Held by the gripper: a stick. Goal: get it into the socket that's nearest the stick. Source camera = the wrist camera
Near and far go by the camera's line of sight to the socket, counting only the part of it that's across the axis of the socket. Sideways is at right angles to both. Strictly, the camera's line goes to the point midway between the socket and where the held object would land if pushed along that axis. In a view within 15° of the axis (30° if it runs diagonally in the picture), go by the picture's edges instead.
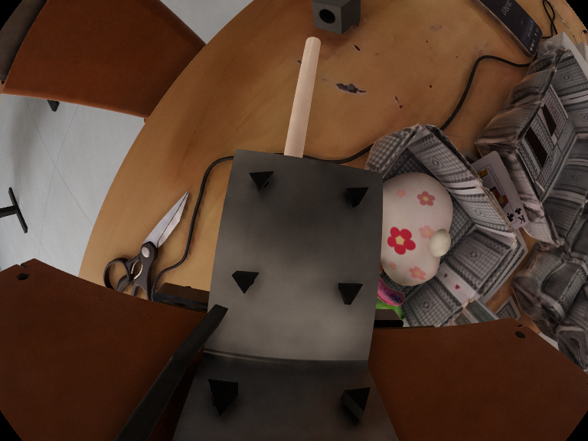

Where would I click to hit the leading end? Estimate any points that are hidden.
[313, 41]
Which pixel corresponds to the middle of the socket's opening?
[327, 16]
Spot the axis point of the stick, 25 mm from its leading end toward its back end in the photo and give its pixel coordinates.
[310, 64]
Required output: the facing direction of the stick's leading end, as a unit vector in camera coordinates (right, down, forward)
[0.13, -0.99, 0.07]
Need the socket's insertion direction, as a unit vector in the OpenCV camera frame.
[0.56, -0.82, 0.10]
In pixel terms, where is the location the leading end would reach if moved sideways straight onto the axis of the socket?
[304, 34]
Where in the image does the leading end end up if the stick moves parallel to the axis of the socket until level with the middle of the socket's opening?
[335, 22]
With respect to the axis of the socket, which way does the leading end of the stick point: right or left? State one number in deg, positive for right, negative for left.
-24.4
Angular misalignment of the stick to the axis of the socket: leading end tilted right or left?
Left
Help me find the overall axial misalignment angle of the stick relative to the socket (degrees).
27.1°
